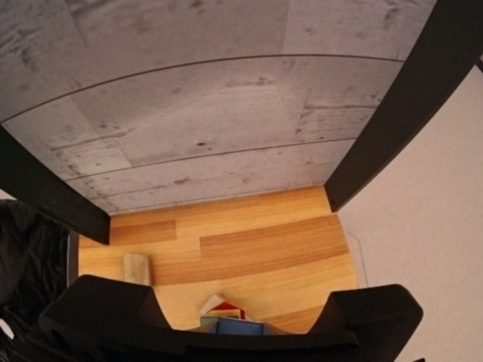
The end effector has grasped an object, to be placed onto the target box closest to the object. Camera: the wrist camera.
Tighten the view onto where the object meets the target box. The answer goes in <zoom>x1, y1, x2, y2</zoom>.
<zoom>180, 212, 330, 362</zoom>
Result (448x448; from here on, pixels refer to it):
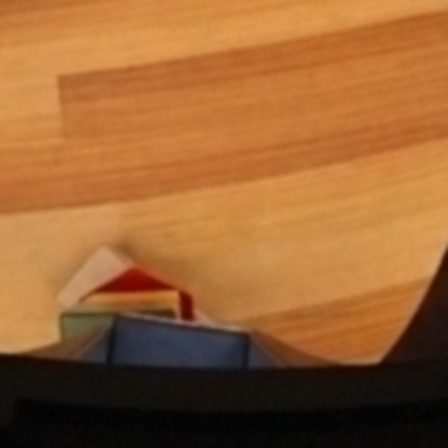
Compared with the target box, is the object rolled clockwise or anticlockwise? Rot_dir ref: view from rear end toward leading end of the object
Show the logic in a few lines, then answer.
Across its leading end, its midline runs from (112, 370) to (232, 387)
Matched to the target box, that would run from (112, 382) to (233, 375)
So it's rolled about 12° clockwise
Answer: Clockwise
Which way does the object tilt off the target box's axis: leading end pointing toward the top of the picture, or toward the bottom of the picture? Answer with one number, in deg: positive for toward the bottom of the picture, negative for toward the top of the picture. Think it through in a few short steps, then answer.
Leading end at (172, 380)
10 mm back along its center line: (172, 384)
If it were straight, that would be at (172, 388)
The difference has a component of 4.2 px toward the top of the picture
At about 4.06 px/mm, that's 4.2 / 4.06 = 1.0 mm
Its rear end leans asin(1.0 / 10) = 6° that way, so its leading end points toward the bottom of the picture
Answer: 6
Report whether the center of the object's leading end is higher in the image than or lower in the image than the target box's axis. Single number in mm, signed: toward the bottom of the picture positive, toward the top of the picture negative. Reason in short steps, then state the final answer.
Leading end at (172, 380), target box at (119, 365)
Gap along the axis ≈ 7.1 mm
Pushed straight on, it lands at (172, 374)
Its miss has a component of 7.5 px toward the bottom of the picture
Scale that way ≈ 3.72 px/mm
Offset = 7.5 / 3.72 = 2.0 mm
Answer: 2.0
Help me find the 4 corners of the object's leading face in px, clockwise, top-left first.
(122, 311), (241, 327), (223, 445), (102, 428)
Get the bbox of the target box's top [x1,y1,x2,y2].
[58, 309, 182, 418]
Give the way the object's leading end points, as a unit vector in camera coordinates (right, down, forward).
[-0.01, 0.52, 0.86]
